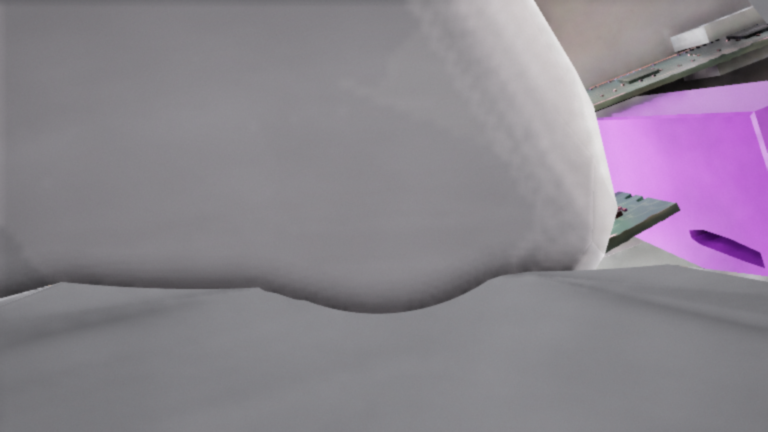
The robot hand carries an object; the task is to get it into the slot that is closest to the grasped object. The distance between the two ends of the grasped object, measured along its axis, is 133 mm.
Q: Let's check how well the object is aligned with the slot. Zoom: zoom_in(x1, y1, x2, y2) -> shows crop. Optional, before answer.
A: zoom_in(458, 30, 768, 340)
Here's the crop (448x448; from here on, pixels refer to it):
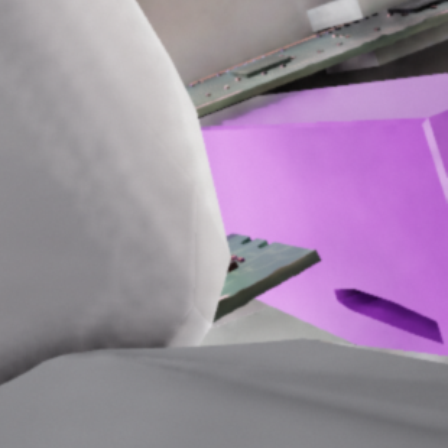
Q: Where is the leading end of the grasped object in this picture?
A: x=272, y=244
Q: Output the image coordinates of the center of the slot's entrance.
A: x=381, y=310
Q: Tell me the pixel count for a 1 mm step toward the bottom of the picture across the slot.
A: 6.9
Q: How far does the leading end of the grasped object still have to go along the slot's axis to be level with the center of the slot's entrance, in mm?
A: 11.9 mm
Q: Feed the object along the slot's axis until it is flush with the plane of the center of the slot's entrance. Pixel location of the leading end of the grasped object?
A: x=348, y=215
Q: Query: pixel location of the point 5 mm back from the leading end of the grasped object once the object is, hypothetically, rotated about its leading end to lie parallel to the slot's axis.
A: x=240, y=256
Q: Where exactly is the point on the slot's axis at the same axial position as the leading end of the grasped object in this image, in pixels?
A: x=305, y=338
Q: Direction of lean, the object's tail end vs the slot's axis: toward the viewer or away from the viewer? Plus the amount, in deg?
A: 0°
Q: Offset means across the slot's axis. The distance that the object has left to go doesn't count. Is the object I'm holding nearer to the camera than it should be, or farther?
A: It's nearer than it should be.
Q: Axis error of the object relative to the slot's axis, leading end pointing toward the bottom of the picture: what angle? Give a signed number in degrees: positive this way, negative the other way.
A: -9
